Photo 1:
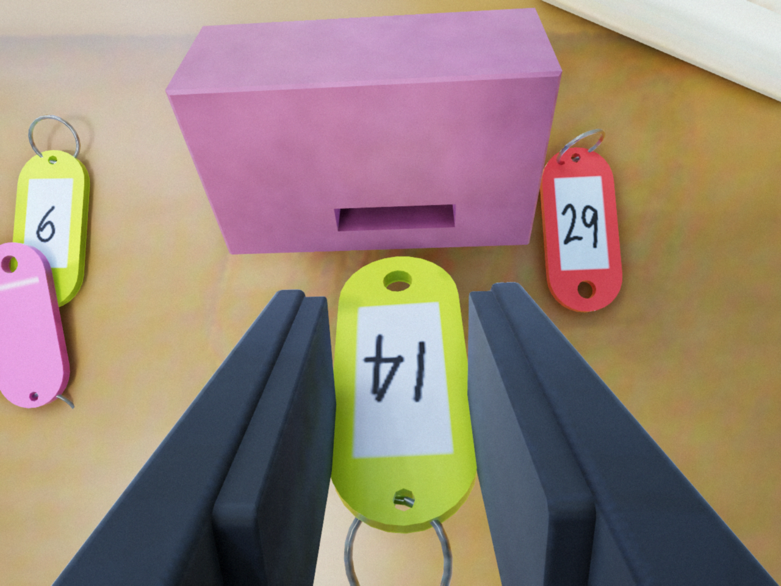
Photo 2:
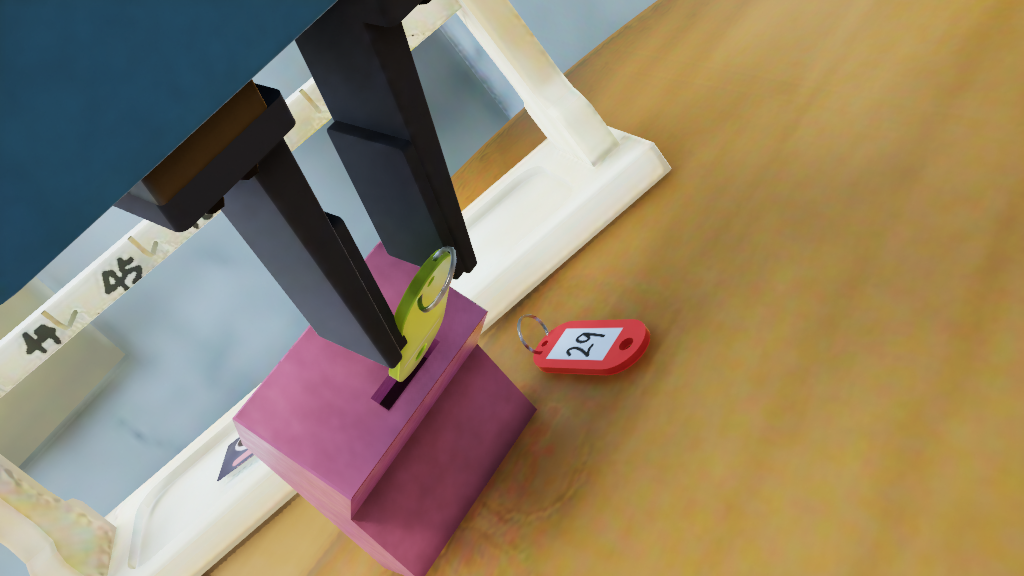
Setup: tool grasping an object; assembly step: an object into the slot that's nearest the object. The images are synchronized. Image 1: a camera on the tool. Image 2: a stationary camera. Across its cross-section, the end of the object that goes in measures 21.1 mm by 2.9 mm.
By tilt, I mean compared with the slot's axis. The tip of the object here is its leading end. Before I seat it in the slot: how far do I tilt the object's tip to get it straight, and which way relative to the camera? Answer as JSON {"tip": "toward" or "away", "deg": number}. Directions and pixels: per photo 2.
{"tip": "away", "deg": 2}

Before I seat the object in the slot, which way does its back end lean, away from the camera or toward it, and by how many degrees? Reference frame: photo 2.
Away from the camera, by 2 degrees.

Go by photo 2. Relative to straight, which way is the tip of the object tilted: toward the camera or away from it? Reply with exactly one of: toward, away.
toward

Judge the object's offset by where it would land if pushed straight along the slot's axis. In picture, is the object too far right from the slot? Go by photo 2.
Yes

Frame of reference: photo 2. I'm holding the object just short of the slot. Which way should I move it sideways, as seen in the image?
Left.

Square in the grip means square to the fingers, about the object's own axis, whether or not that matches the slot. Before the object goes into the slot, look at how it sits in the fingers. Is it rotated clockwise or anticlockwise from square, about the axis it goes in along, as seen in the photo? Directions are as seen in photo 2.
It's rotated anticlockwise from square.

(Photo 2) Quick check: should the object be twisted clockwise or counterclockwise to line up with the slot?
clockwise
